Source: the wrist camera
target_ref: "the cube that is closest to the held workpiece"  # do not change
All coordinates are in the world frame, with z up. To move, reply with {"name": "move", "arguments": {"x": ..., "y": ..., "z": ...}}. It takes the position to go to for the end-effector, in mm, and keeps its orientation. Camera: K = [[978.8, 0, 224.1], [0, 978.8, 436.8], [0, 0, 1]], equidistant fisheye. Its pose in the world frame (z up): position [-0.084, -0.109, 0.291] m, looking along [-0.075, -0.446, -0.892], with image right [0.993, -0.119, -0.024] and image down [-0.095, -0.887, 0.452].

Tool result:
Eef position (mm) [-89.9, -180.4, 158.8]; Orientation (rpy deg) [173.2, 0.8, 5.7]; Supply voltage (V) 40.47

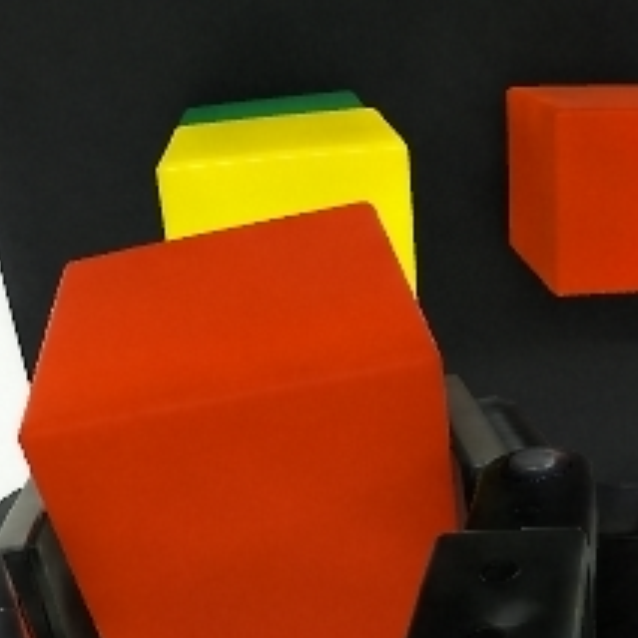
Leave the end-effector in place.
{"name": "move", "arguments": {"x": -89.9, "y": -180.4, "z": 158.8}}

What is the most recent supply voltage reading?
40.47 V

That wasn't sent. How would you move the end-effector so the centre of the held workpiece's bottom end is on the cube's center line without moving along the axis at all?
{"name": "move", "arguments": {"x": -80.3, "y": -177.4, "z": 158.8}}
